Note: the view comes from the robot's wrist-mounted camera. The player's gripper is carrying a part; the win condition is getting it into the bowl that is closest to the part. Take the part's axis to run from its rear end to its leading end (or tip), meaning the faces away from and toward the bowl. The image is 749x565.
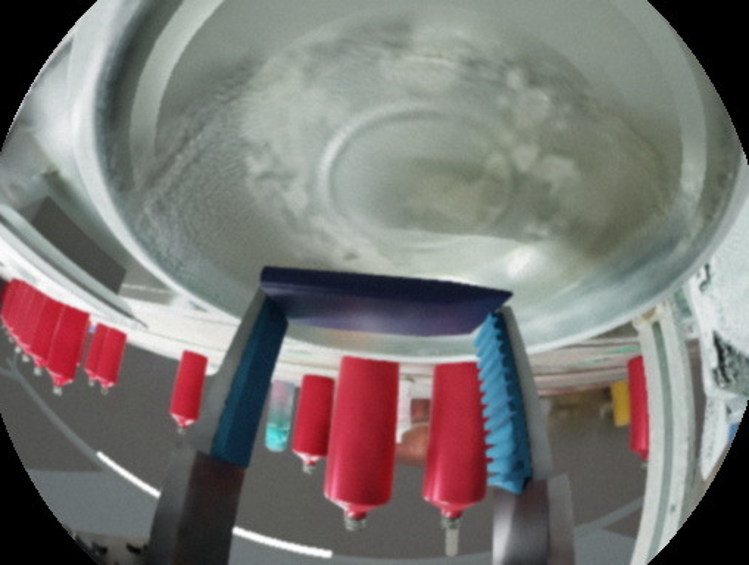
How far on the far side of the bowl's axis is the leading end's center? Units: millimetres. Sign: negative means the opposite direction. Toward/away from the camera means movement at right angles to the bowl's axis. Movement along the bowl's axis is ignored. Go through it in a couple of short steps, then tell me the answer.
Leading end at (375, 299), bowl at (419, 300)
Gap along the axis ≈ 1.9 mm
Pushed straight in, it lands at (375, 293)
Its miss has a component of 4.1 px to the near side
Scale that way ≈ 1.35 px/mm
Offset = 4.1 / 1.35 = 3.0 mm
Answer: -3.0

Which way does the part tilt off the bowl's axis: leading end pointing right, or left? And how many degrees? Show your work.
Leading end at (375, 299)
10 mm back along its center line: (371, 331)
If it were straight, that would be at (372, 331)
The difference has a component of 0.4 px left
At about 3.49 px/mm, that's 0.4 / 3.49 = 0.1 mm
Its rear end leans asin(0.1 / 10) = 1° that way, so its leading end points right
Answer: 1° right
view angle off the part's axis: 67°
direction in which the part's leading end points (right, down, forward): [0.10, -0.89, 0.44]
